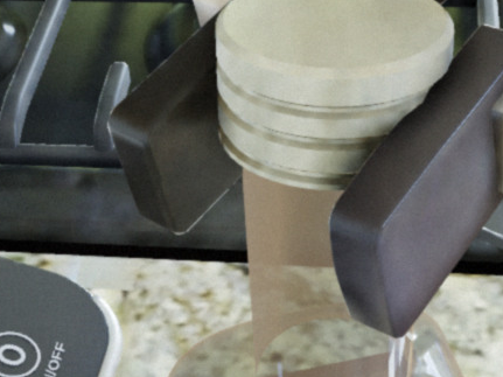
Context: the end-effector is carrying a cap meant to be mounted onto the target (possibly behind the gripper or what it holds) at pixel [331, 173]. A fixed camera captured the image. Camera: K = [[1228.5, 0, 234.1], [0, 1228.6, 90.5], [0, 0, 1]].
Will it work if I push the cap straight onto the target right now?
No. Swing the cap's rear end 9.4° nearer to the camera, pivoting on its bottom. Shift the cap 0.7 mm nearer to the camera. Then slide it straight on.
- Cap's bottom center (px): [332, 129]
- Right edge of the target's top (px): [422, 172]
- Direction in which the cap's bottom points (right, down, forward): [0.02, 0.88, 0.48]
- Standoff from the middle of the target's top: 7.3 mm
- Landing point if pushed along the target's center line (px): [332, 169]
